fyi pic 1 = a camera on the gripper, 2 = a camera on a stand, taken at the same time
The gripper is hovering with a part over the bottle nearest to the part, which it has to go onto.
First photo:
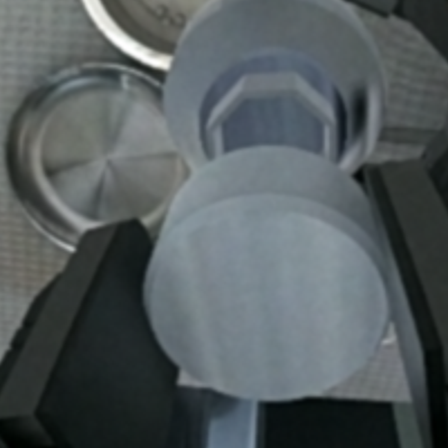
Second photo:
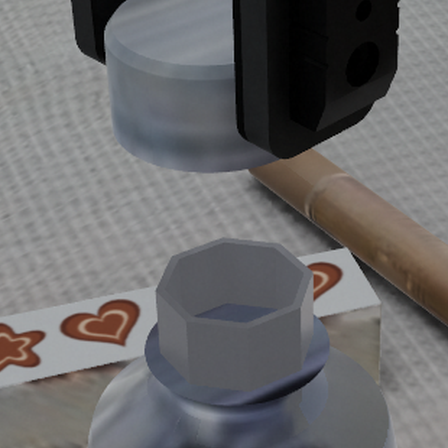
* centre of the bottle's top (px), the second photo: (234, 281)
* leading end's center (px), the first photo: (271, 247)
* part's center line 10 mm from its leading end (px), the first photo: (269, 285)
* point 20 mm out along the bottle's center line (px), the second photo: (230, 177)
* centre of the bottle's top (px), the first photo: (272, 151)

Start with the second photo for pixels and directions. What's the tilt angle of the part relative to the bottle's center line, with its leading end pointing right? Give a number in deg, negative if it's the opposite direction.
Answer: 0

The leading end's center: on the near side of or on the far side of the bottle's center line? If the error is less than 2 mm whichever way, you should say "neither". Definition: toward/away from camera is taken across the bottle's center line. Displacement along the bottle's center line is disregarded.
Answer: neither

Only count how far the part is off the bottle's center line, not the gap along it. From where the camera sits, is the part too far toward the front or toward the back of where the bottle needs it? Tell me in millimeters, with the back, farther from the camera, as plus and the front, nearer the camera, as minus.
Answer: -1 mm
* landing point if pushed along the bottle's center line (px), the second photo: (222, 286)
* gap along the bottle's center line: 31 mm
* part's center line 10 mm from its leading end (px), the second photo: (212, 59)
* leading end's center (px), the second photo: (215, 119)
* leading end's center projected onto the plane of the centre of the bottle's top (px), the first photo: (273, 163)
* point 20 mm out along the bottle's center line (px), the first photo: (271, 198)
